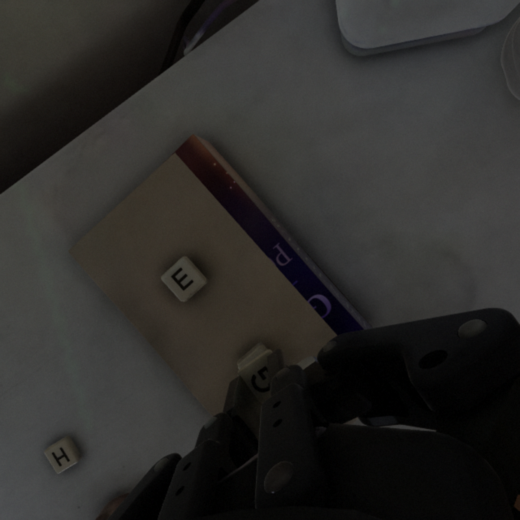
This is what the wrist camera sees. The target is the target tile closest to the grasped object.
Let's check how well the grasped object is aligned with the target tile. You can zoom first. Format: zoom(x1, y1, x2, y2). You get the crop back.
zoom(220, 300, 360, 440)
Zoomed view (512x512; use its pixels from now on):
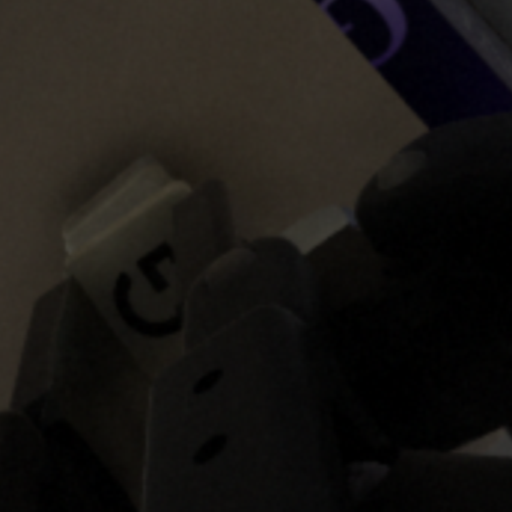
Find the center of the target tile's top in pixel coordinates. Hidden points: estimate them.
[146, 253]
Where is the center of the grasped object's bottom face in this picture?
[163, 276]
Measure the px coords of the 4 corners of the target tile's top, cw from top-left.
[59, 246], [152, 167], [235, 261], [141, 339]
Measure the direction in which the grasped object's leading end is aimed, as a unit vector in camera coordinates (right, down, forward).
[0.00, -0.03, 1.00]
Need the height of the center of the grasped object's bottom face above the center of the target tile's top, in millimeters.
32.8 mm
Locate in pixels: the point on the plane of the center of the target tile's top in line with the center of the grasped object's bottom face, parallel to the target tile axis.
[175, 198]
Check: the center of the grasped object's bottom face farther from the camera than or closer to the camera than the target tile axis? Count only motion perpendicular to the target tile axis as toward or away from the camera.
closer
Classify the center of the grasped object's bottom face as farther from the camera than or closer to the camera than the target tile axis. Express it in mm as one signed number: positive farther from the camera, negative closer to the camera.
-9.5
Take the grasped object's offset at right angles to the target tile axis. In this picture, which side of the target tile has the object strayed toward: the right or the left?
It has strayed toward the right.
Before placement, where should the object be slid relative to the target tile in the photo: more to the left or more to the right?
It should be slid more to the left.
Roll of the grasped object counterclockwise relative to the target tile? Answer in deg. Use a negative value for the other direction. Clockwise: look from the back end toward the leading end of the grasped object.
-6
